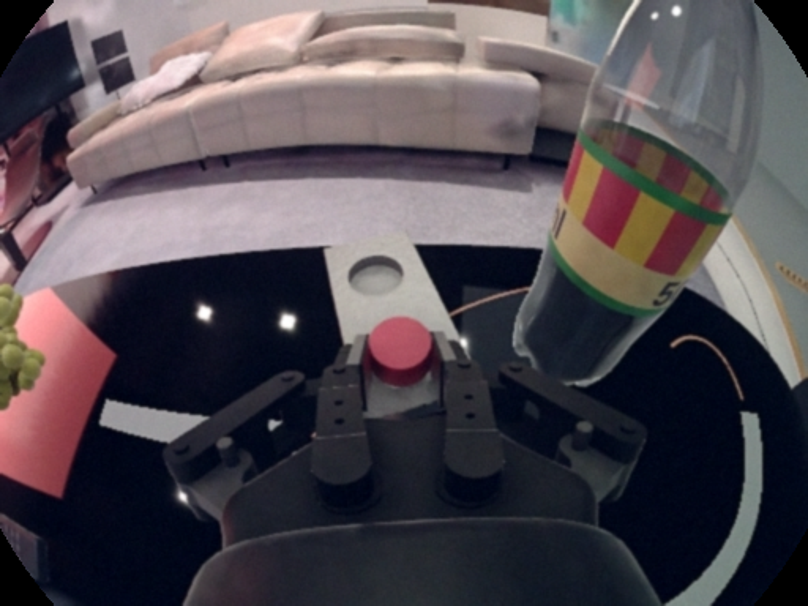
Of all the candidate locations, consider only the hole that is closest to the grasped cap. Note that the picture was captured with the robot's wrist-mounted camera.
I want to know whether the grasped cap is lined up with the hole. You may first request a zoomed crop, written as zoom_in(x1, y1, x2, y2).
zoom_in(340, 300, 500, 460)
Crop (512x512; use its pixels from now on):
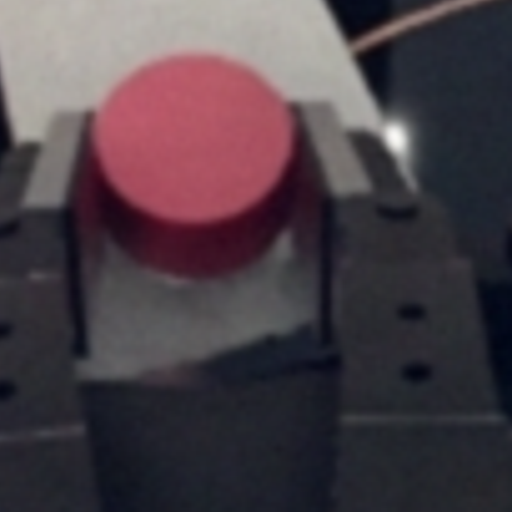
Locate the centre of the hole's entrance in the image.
[211, 188]
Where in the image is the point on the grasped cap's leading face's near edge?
[199, 280]
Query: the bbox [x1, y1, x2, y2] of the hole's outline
[102, 97, 319, 289]
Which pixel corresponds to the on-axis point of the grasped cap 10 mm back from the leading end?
[194, 155]
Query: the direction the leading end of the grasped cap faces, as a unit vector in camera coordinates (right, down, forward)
[0.01, 0.61, 0.79]
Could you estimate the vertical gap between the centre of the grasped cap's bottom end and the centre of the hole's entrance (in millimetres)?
11 mm
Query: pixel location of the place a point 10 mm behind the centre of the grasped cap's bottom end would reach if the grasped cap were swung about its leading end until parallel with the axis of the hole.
[193, 154]
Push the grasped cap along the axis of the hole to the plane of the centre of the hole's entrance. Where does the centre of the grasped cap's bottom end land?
[197, 220]
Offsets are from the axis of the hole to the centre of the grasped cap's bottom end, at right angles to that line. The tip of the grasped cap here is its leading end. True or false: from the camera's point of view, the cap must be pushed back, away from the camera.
True
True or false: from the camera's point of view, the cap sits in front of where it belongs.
True
